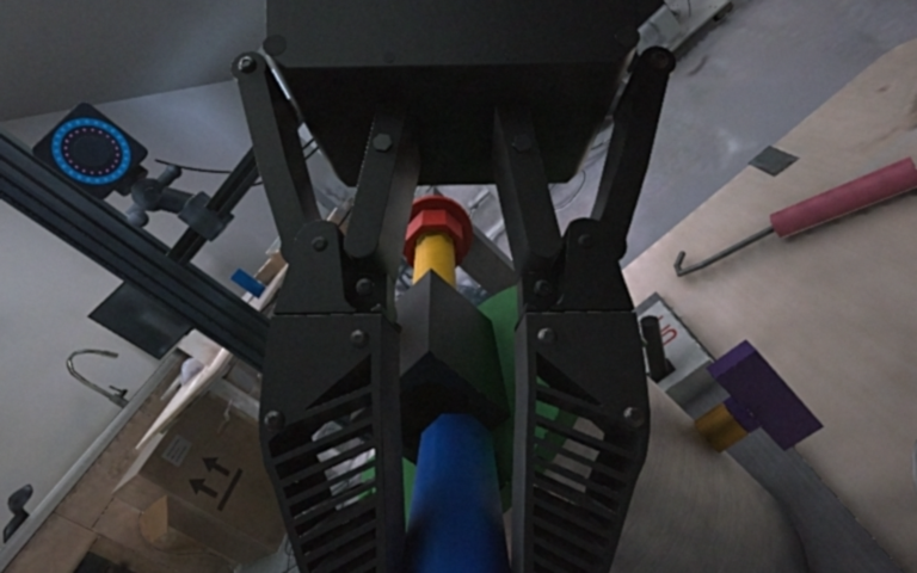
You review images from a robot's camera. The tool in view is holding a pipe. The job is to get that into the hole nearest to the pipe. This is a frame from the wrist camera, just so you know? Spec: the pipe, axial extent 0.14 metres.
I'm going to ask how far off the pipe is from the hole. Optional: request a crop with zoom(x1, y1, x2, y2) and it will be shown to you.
zoom(320, 273, 620, 573)
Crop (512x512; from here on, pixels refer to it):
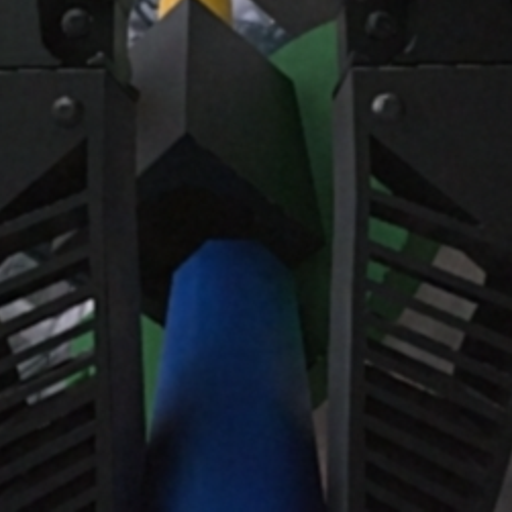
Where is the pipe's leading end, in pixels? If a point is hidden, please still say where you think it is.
(233, 291)
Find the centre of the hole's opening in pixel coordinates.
(189, 248)
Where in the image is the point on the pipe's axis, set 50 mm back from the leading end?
(232, 472)
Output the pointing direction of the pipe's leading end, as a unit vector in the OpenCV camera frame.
[0.00, -0.16, 0.99]
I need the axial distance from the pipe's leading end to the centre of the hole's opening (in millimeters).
7.1 mm
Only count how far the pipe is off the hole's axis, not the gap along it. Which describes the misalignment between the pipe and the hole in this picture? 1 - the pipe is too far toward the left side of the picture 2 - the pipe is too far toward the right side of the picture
2
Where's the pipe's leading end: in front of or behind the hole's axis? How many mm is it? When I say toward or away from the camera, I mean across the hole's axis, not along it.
behind, 4.5 mm
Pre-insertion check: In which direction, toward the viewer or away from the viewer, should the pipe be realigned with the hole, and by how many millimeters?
Toward the viewer, 4.5 mm
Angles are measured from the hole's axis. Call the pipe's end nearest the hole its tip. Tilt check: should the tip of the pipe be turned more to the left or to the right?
left
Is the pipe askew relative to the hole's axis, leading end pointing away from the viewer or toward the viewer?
away
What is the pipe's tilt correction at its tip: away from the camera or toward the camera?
The tip needs 16° toward the camera.
